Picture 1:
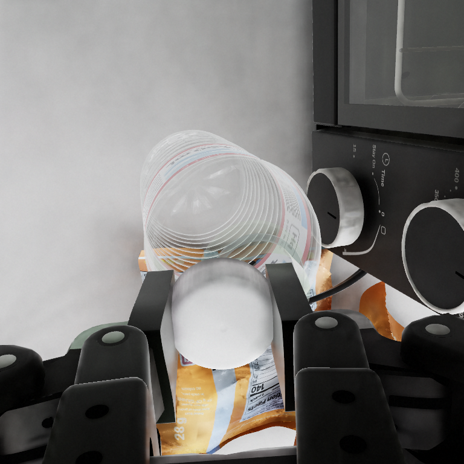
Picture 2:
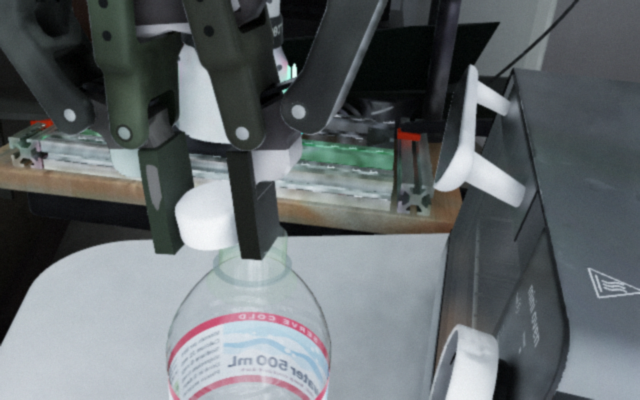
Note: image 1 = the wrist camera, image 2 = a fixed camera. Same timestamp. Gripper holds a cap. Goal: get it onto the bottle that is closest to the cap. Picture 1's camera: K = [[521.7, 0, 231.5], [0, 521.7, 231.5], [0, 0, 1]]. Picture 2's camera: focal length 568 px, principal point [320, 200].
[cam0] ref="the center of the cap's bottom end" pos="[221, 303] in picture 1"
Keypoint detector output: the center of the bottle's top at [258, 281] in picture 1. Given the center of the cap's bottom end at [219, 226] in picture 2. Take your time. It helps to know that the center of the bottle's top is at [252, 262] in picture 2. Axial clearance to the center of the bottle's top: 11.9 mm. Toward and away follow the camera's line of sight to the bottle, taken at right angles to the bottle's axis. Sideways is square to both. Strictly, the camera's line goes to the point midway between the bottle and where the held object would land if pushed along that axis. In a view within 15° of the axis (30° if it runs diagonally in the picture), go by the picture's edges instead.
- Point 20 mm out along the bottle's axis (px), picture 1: [276, 309]
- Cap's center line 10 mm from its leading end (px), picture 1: [222, 325]
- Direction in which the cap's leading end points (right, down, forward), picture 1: [-0.05, -0.42, 0.90]
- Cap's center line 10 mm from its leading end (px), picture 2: [213, 202]
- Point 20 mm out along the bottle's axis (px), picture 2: [253, 212]
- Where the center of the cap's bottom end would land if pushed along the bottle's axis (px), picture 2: [219, 255]
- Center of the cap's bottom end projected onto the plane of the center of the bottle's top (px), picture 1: [214, 286]

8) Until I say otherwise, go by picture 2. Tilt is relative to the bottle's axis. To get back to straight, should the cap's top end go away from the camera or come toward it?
Away

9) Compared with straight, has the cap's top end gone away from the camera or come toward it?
Toward

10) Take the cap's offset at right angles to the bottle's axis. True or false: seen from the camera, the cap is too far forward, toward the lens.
False

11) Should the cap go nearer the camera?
Yes

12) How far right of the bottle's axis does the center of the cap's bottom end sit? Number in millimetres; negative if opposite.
-11.8

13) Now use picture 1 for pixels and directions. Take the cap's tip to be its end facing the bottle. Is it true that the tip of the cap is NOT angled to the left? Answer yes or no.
yes

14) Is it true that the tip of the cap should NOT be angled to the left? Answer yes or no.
no
